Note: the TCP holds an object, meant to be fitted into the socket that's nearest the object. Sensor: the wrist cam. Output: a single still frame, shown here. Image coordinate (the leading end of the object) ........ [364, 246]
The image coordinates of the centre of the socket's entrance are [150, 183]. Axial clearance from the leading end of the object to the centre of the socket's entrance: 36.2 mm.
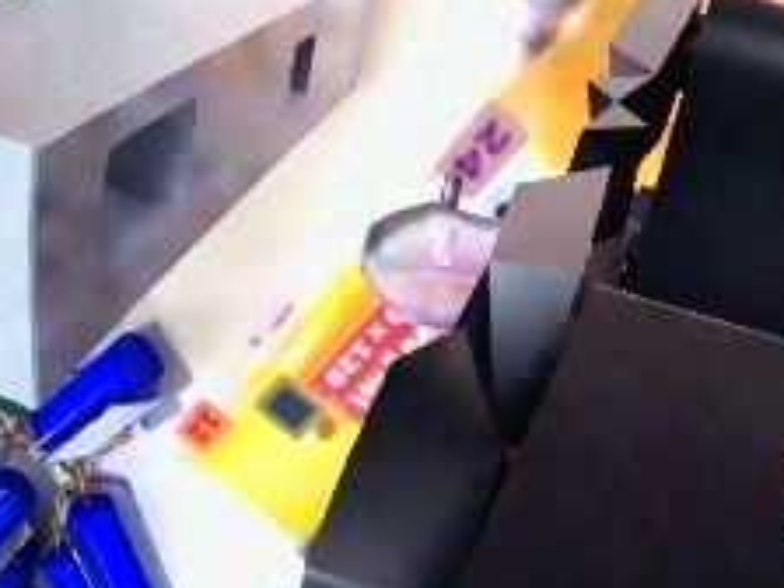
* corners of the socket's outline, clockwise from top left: [103, 151], [200, 90], [186, 207], [97, 289]
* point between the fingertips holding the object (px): [715, 308]
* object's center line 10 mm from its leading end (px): [433, 261]
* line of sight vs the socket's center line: 67°
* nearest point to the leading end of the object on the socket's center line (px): [370, 249]
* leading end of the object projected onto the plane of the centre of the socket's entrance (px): [135, 177]
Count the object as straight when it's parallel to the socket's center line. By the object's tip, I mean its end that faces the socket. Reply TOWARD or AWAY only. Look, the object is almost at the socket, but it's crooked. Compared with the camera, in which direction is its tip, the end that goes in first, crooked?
TOWARD
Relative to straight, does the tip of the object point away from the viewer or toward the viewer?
toward
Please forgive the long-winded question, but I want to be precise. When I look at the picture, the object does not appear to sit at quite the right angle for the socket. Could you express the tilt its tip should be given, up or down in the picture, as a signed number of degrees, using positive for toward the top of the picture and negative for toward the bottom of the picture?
+4°
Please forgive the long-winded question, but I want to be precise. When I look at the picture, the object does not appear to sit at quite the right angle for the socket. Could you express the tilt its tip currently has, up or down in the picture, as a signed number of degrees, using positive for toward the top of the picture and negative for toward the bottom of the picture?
-4°
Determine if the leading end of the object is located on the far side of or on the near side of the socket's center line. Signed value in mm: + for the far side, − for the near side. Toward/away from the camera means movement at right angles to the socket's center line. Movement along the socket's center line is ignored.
-6
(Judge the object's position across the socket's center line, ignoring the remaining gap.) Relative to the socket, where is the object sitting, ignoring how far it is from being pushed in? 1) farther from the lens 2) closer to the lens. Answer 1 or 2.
2
